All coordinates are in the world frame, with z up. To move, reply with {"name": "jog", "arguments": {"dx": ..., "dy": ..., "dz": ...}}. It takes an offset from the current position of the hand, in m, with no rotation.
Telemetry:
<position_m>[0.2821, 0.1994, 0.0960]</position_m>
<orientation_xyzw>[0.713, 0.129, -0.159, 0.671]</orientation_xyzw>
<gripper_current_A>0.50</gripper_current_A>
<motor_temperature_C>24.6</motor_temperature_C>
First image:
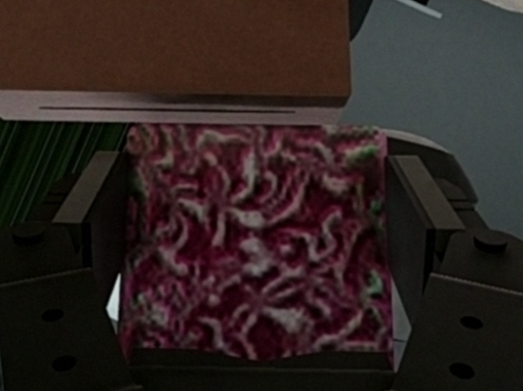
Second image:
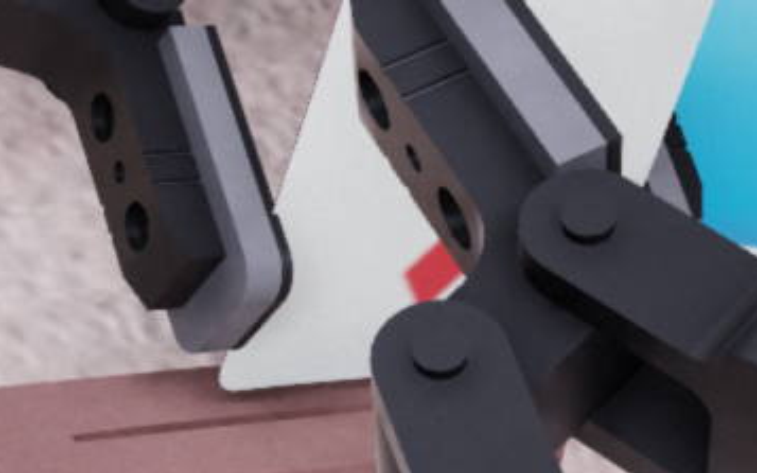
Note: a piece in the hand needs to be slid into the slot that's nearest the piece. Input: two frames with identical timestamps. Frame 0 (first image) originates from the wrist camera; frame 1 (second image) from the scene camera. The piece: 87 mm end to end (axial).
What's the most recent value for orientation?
[0.713, 0.129, -0.159, 0.671]
